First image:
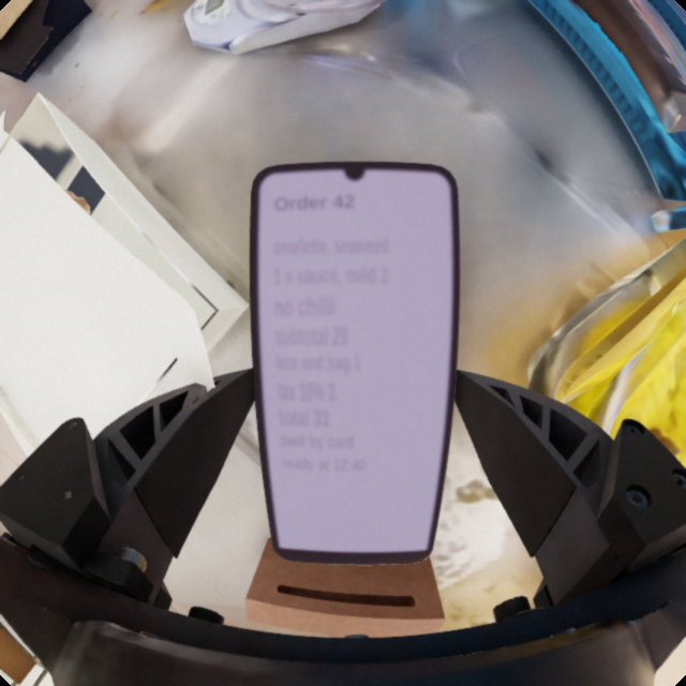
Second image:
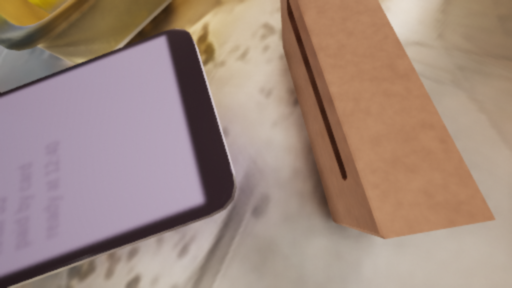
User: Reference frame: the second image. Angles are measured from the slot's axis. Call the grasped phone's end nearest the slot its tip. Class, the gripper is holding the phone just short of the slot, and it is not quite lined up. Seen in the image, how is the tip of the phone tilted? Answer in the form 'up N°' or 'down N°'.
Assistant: up 6°

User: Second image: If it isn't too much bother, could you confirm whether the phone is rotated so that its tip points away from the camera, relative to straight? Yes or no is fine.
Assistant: Yes

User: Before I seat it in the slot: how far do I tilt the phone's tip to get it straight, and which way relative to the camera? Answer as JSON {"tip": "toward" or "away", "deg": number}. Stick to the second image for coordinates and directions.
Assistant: {"tip": "toward", "deg": 6}

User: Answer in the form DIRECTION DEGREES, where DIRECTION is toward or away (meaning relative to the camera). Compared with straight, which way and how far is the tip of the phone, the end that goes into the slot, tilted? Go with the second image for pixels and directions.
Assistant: away 6

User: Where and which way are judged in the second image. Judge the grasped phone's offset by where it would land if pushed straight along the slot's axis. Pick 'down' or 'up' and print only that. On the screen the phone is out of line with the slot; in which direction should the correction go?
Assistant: down

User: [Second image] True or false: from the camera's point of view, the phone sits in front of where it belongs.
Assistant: True
